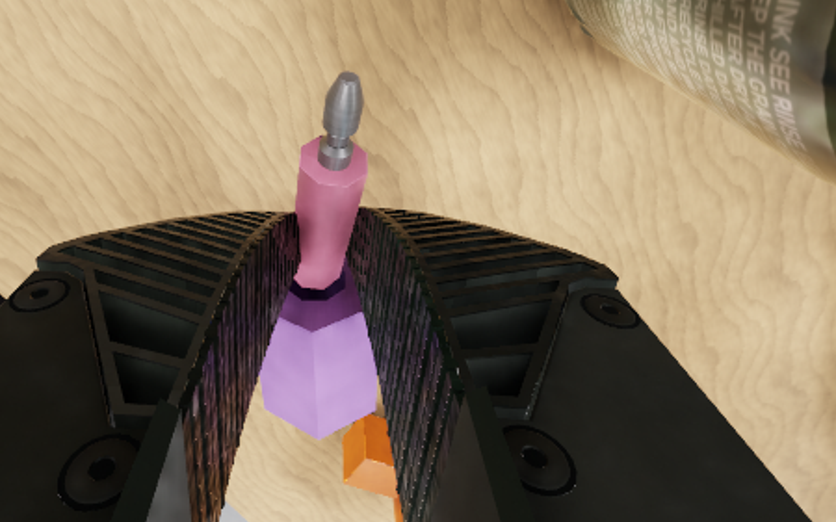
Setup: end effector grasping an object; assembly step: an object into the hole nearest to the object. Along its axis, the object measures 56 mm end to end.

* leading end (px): (314, 266)
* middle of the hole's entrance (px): (315, 280)
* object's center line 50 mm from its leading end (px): (343, 107)
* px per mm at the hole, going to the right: 4.1
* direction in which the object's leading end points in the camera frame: [-0.10, 0.60, 0.79]
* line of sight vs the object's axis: 30 degrees
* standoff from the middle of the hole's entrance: 0.40 cm
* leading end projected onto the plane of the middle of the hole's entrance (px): (315, 279)
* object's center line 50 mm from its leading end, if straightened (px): (304, 53)
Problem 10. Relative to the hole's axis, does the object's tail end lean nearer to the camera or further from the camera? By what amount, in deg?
nearer, 22 degrees
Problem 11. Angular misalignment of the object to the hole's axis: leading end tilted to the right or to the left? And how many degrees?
left, 7 degrees
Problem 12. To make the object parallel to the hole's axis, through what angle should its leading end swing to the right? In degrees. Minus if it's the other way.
7
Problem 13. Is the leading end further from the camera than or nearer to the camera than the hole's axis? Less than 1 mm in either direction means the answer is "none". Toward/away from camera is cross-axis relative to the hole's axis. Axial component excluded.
none
